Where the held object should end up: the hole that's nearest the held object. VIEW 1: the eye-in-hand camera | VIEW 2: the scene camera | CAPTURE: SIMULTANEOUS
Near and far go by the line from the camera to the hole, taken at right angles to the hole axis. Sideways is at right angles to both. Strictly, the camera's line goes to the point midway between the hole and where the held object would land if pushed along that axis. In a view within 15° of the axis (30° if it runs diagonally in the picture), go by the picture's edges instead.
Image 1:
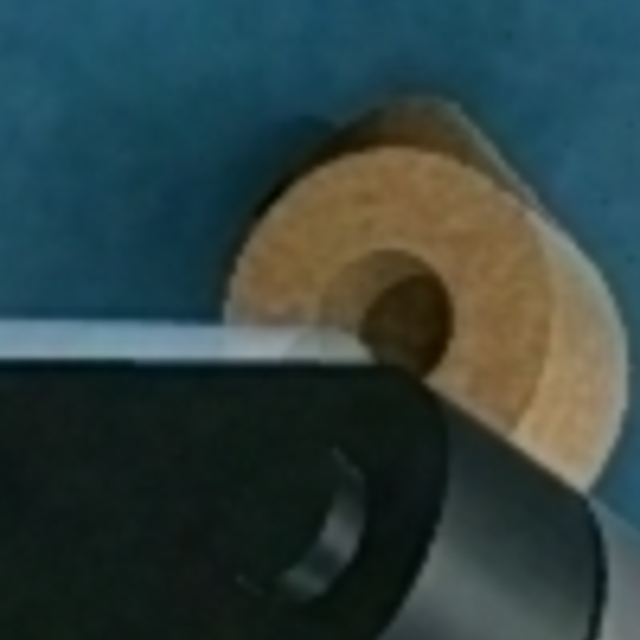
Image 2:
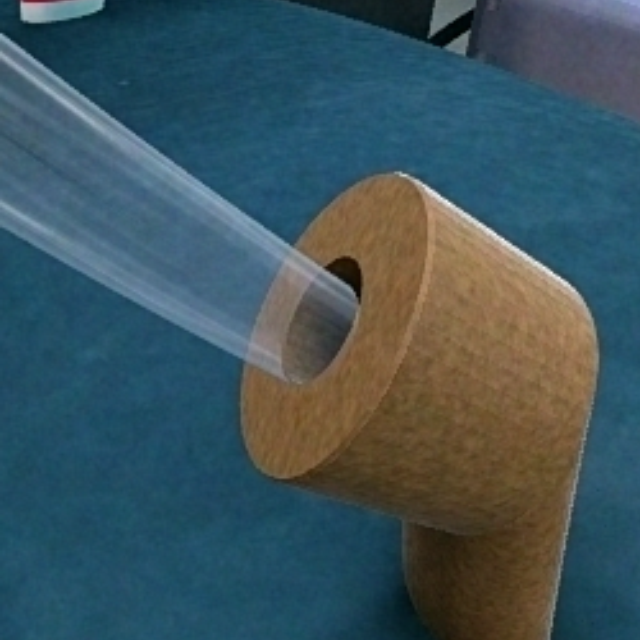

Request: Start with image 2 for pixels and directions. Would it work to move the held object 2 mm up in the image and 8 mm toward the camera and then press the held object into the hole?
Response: Not yet. That move goes the wrong way. Tilt the held object's tail end 4 degrees down in the image and 10 degrees away from the camera, pivoting on its leading end. Shift the held object 2 mm up in the image and 8 mm away from the camera. Then slide it straight in.
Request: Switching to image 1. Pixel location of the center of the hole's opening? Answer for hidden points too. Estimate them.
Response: [384, 321]
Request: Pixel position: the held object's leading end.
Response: [325, 385]
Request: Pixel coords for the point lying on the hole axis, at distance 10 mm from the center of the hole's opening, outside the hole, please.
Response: [351, 300]
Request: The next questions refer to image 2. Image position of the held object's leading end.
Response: [318, 334]
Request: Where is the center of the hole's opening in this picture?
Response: [321, 318]
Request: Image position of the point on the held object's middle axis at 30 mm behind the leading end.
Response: [72, 181]
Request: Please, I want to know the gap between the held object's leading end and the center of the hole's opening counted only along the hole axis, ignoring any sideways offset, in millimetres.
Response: 4 mm
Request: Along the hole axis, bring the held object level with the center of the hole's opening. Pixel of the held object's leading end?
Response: [347, 347]
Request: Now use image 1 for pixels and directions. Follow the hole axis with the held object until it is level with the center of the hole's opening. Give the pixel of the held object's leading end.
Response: [338, 392]
